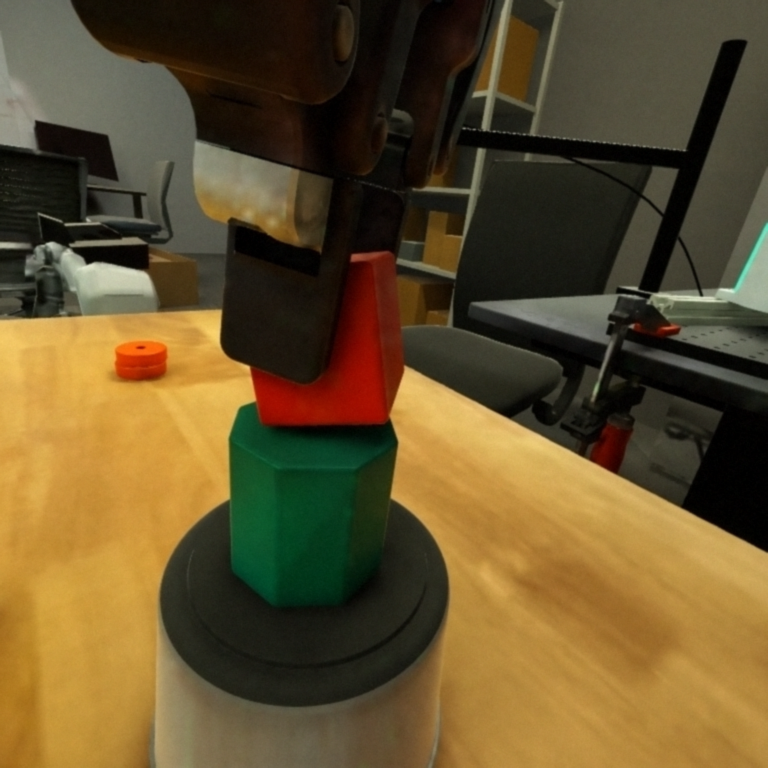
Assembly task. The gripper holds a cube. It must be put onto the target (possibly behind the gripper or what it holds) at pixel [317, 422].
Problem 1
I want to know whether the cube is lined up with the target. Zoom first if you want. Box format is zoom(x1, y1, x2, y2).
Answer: zoom(150, 200, 540, 590)
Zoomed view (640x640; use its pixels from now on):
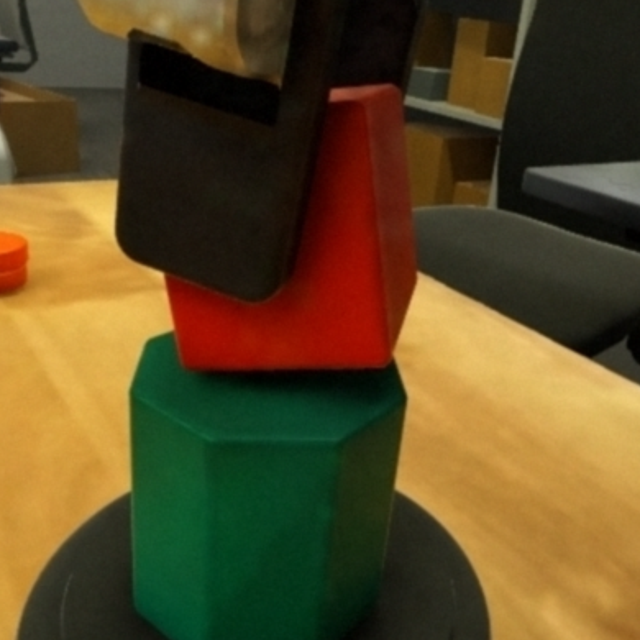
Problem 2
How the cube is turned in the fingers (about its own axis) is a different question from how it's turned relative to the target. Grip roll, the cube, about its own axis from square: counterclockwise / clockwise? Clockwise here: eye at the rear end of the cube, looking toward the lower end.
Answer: Counterclockwise
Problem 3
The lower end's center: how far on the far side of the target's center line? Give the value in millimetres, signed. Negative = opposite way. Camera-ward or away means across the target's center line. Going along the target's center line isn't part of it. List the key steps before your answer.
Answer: Lower end at (313, 324), target at (274, 365)
Gap along the axis ≈ 4.0 mm
Pushed straight on, it lands at (311, 348)
Its miss has a component of 19.7 px to the far side
Scale that way ≈ 3.11 px/mm
Offset = 19.7 / 3.11 = 6.3 mm
Answer: 6.3
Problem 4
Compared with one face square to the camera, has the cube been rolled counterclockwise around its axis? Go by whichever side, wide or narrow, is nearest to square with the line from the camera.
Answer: No
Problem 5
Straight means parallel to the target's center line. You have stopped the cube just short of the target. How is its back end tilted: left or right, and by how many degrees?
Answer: Left, 12°
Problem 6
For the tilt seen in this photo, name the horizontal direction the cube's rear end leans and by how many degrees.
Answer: Left, 12°
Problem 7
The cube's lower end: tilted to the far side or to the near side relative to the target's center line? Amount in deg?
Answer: Near side, 4°
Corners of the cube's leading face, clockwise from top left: (258, 291), (419, 284), (391, 370), (178, 374)
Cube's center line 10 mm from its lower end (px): (304, 260)
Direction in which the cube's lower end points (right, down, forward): [0.09, 0.94, 0.33]
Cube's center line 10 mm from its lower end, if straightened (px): (318, 261)
